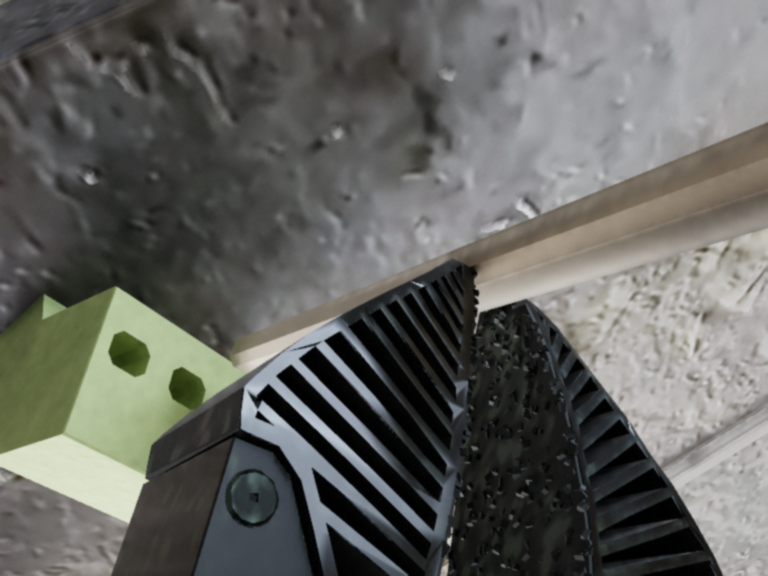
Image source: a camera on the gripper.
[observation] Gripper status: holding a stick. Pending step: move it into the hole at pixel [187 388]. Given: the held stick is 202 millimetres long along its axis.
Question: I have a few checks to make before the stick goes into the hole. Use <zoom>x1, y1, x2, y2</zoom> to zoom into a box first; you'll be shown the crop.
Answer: <zoom>50, 250, 330, 530</zoom>
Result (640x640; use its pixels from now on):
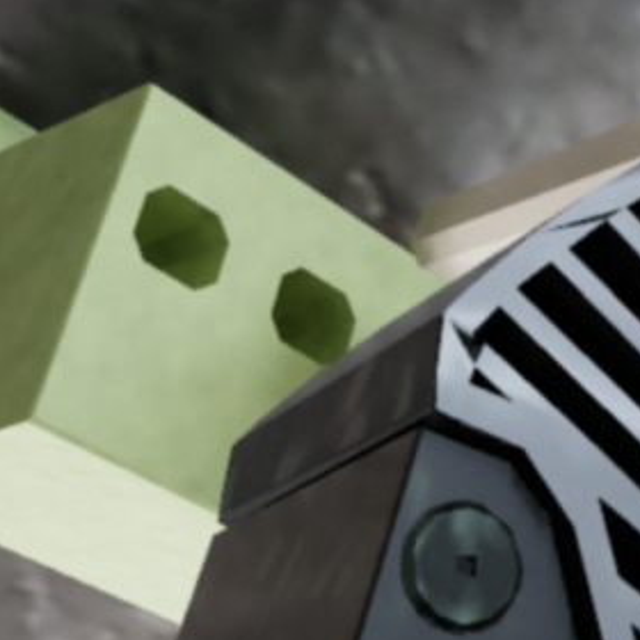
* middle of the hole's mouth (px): (314, 317)
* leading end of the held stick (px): (458, 243)
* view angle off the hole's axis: 43.3°
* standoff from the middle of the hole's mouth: 18.5 mm
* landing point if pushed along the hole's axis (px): (344, 282)
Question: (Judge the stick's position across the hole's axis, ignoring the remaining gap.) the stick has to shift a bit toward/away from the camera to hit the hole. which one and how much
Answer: toward, 6.2 mm
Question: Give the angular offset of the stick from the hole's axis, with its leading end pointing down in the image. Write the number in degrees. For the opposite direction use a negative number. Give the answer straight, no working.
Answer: -0.1
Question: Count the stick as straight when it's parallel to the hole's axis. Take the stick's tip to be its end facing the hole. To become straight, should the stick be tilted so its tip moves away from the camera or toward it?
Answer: It should be tilted so its tip moves toward the camera.
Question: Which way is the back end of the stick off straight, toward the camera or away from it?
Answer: Toward the camera, by 25.9°.
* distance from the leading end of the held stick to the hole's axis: 6.7 mm
